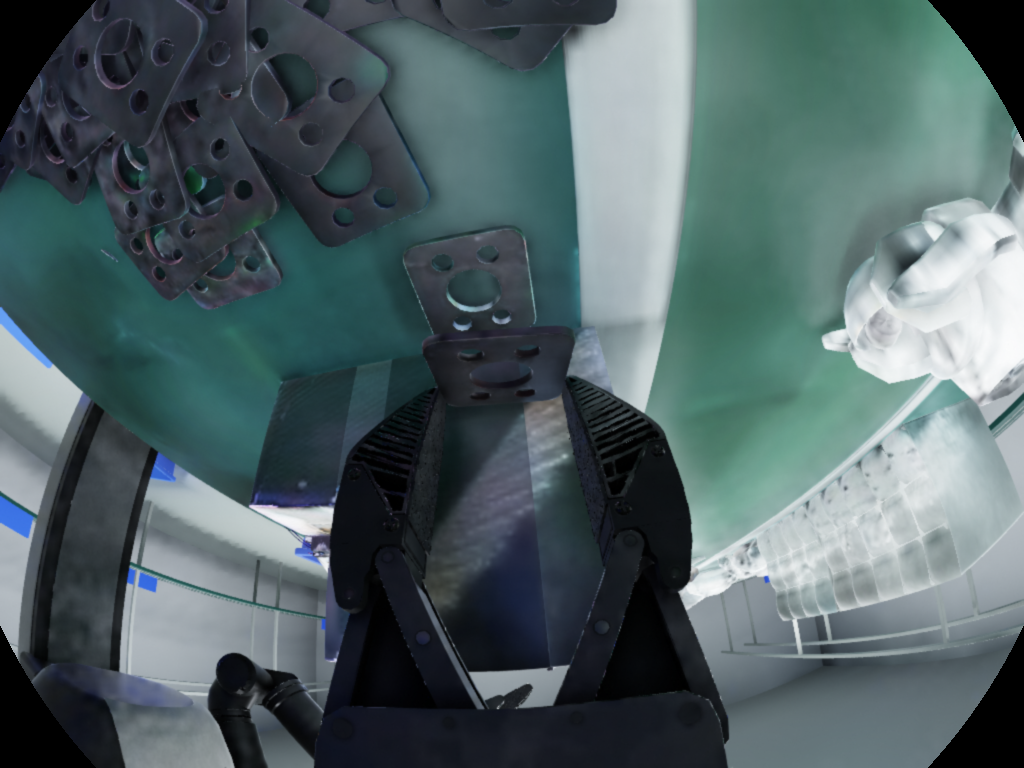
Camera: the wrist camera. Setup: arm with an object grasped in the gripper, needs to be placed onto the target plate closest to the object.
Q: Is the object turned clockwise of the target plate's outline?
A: Yes.
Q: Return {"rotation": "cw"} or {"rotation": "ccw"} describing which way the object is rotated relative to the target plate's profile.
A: {"rotation": "cw"}
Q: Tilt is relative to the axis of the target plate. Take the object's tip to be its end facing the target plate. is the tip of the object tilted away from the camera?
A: no
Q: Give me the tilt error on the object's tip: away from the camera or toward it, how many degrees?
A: Toward the camera, 13°
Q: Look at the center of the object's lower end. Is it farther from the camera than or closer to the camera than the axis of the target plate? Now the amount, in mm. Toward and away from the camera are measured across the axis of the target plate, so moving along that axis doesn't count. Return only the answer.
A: 5.0 mm farther
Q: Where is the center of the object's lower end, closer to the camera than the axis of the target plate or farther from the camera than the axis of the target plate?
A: farther
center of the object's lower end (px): (500, 369)
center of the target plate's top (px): (474, 291)
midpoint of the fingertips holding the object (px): (502, 382)
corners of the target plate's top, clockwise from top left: (396, 249), (524, 225), (538, 328), (436, 344)
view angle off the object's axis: 64°
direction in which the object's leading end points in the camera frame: [-0.07, -0.91, 0.40]
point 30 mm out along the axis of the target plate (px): (474, 340)
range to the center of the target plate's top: 17.5 cm
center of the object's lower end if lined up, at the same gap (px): (474, 362)
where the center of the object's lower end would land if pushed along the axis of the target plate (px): (495, 299)
